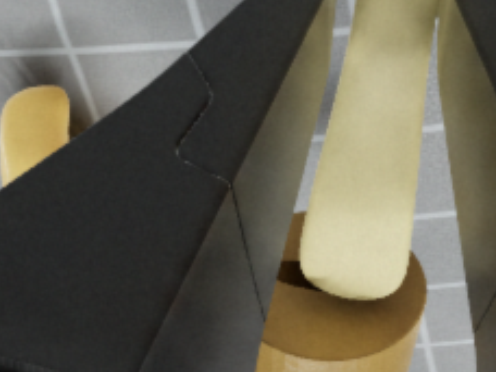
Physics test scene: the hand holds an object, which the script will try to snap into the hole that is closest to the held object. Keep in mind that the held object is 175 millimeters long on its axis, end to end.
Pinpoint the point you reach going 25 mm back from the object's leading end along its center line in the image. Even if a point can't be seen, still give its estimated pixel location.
(357, 230)

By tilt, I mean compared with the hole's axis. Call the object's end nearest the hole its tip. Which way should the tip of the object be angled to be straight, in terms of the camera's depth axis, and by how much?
Toward the camera, 8°

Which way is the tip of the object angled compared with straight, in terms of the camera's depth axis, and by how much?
Away from the camera, 8°

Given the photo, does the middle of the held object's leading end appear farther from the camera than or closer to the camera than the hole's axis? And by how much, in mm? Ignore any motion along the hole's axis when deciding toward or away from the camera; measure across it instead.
6.1 mm closer

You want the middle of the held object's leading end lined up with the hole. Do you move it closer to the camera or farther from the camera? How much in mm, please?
6.1 mm farther

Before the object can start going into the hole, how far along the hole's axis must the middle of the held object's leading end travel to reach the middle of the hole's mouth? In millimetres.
2.7 mm

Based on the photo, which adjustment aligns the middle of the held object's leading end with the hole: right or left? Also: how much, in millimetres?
5.4 mm left

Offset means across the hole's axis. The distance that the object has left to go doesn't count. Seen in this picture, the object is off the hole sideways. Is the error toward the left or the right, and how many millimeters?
Toward the right, 5.4 mm

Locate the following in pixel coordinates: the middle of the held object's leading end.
(348, 293)

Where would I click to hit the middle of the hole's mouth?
(325, 278)
